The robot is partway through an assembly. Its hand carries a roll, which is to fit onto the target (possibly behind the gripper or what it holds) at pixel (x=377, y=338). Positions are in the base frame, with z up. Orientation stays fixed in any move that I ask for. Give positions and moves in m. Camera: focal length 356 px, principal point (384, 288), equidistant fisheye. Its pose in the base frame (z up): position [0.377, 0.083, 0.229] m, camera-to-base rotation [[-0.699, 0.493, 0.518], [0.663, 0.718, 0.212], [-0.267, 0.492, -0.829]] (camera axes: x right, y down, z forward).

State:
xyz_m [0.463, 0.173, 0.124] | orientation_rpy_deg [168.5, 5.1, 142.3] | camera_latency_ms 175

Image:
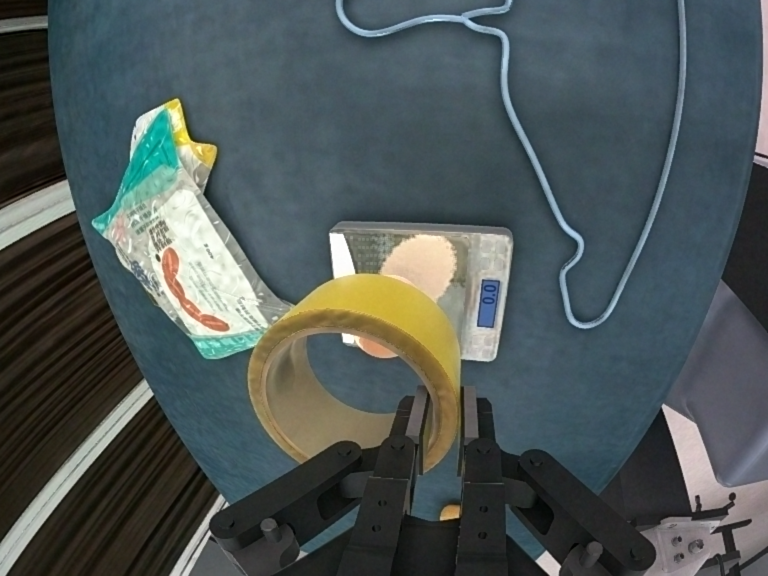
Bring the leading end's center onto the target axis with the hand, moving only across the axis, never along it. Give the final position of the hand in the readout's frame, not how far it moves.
[0.462, 0.170, 0.124]
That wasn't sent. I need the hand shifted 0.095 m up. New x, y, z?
[0.463, 0.173, 0.219]
